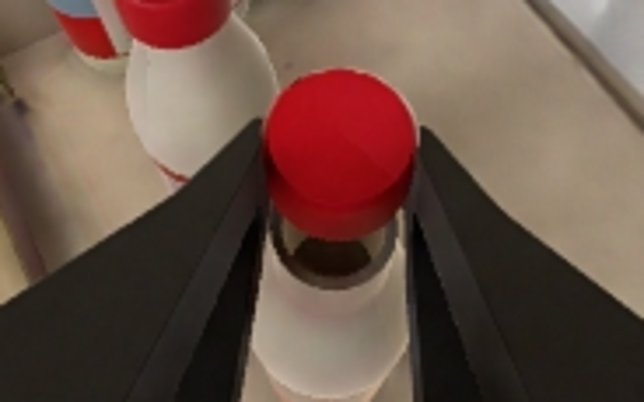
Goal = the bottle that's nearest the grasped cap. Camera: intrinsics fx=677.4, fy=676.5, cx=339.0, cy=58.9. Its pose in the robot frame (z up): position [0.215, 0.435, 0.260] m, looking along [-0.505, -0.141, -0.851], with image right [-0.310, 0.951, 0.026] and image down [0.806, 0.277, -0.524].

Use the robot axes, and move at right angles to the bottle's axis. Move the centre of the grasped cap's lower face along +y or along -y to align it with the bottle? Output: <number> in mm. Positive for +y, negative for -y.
2
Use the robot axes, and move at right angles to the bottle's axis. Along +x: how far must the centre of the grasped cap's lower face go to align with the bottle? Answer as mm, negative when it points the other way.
9
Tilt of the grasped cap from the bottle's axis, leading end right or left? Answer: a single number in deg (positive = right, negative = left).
0
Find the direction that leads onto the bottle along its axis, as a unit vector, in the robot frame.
[0.00, 0.00, -1.00]
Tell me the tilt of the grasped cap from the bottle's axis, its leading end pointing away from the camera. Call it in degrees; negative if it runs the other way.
1
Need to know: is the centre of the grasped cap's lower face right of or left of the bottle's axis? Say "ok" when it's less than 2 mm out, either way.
ok
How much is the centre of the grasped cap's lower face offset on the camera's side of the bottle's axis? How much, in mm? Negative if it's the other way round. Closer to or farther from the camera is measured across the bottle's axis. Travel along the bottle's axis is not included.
-9
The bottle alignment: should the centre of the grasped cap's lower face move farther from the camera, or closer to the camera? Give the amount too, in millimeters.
closer, 9 mm
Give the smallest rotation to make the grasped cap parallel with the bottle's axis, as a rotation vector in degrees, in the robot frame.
[0, -1, 0]
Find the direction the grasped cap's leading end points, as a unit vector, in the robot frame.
[-0.01, 0.00, -1.00]
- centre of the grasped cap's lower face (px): (338, 167)
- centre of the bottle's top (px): (334, 224)
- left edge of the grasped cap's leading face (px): (264, 163)
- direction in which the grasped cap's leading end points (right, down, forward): [-0.03, 0.51, 0.86]
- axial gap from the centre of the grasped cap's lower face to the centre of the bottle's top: 2 mm
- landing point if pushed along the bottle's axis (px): (338, 171)
